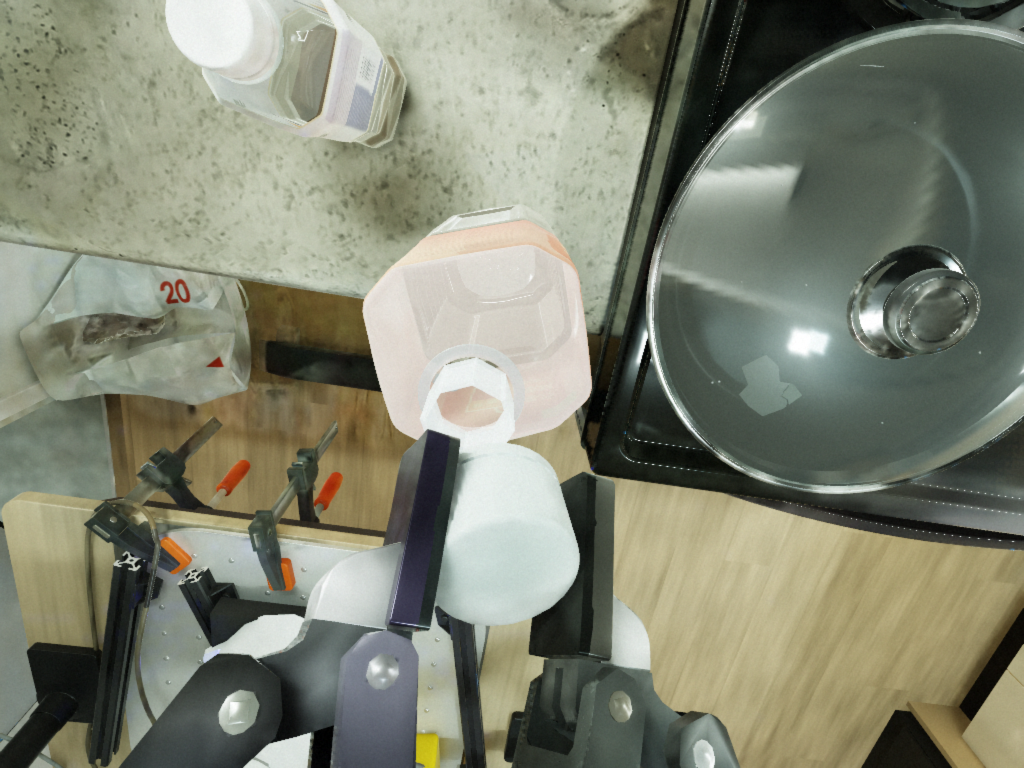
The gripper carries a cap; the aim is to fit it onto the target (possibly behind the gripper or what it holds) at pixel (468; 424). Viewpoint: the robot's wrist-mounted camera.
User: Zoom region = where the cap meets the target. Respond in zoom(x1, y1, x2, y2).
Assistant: zoom(360, 350, 640, 630)
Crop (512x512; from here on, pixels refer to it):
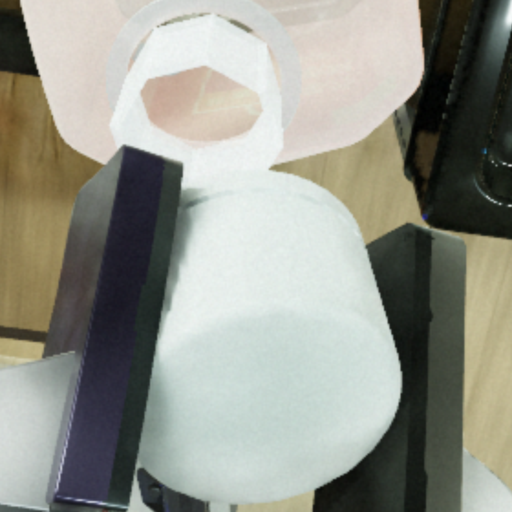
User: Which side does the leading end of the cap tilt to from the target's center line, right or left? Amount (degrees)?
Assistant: Left, 9°
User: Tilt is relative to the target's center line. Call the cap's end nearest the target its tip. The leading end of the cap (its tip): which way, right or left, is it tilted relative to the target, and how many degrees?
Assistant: Left, 9°
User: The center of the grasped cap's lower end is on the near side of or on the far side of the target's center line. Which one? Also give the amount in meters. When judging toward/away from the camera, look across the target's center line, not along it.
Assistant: Far side, 0.0032 m
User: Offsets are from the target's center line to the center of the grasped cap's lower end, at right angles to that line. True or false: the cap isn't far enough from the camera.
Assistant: False
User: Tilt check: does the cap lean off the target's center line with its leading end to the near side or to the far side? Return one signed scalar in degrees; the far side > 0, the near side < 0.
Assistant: -5
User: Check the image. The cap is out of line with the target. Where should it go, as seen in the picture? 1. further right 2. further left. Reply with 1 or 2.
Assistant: 2
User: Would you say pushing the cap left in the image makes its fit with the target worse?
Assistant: No
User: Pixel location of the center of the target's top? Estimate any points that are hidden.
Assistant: (197, 136)
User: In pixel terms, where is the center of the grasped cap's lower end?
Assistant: (240, 272)
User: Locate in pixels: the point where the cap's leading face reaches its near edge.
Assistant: (256, 165)
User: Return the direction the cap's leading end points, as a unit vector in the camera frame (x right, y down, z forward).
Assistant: [-0.15, -0.46, 0.87]
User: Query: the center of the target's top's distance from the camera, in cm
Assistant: 15.5 cm
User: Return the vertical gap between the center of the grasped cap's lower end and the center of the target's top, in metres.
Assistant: 0.0308 m
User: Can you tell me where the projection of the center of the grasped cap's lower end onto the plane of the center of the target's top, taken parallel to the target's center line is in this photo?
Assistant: (247, 160)
